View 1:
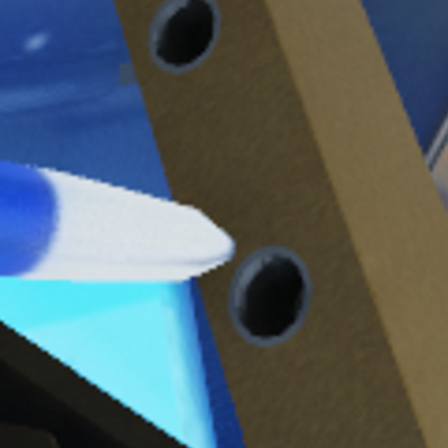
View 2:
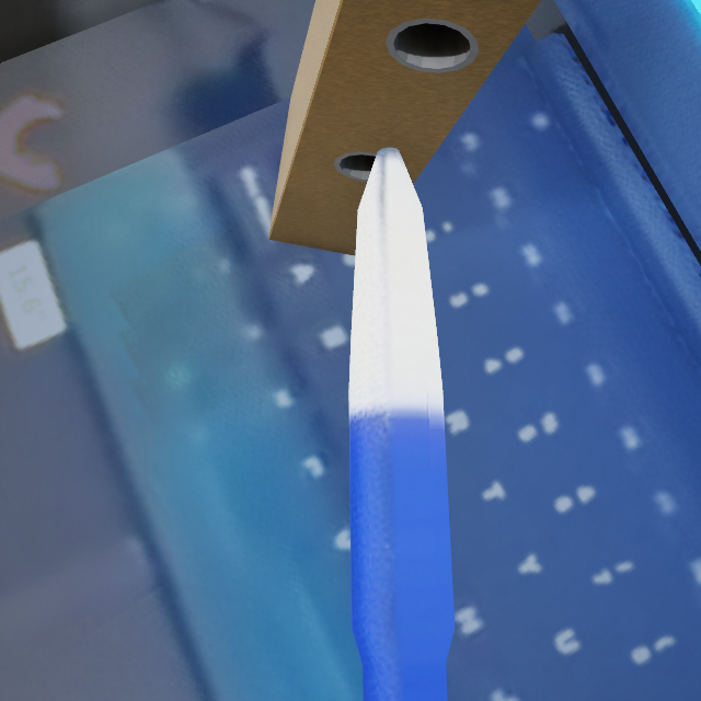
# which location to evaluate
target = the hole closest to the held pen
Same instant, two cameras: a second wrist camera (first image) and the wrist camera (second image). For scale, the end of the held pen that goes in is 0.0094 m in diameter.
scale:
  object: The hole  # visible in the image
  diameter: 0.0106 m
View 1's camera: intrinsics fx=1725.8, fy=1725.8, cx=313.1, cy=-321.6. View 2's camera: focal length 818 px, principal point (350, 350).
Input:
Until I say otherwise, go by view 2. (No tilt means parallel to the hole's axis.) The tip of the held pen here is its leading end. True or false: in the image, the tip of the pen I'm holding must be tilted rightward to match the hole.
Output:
True

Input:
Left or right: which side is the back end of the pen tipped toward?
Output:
Right

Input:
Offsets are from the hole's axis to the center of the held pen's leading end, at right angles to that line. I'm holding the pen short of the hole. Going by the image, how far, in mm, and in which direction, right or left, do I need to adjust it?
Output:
4.1 mm, right

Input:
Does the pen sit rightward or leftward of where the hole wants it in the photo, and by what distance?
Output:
Leftward, 4.1 mm

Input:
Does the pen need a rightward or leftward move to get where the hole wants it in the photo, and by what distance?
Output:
Rightward, 4.1 mm
